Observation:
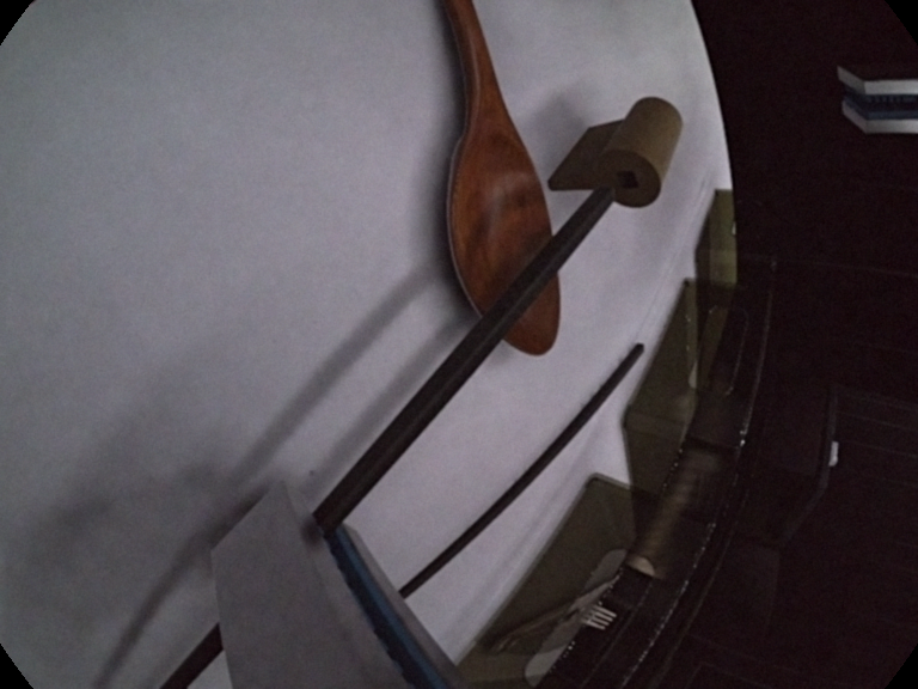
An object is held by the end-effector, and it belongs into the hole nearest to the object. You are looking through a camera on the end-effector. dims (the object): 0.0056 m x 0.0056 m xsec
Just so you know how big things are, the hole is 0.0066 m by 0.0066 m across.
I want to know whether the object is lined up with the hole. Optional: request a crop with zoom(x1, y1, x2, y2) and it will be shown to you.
zoom(560, 130, 680, 250)
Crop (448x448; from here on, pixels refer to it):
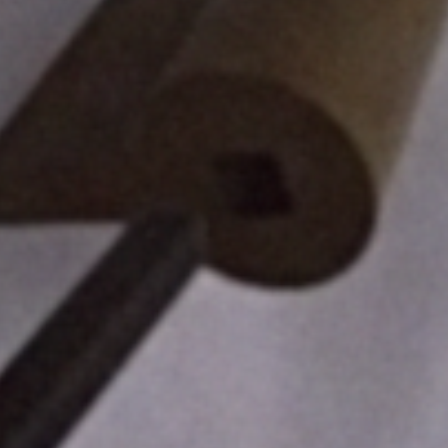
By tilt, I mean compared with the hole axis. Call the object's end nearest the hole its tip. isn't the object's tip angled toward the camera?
no
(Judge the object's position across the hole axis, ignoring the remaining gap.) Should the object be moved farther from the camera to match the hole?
No
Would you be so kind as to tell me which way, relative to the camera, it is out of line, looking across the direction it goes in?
Away from the camera
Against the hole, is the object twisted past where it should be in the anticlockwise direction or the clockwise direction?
clockwise
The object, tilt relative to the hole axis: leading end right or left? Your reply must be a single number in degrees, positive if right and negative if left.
+6
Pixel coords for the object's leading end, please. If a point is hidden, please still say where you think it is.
(177, 231)
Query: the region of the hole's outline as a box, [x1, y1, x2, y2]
[205, 150, 296, 219]
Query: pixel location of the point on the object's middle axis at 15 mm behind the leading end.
(105, 318)
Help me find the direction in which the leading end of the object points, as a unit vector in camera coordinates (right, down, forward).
[0.62, -0.70, 0.36]
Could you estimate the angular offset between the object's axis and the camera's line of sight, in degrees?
37
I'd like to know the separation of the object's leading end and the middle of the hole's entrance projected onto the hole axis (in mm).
6.7
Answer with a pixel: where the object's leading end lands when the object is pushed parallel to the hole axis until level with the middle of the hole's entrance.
(200, 190)
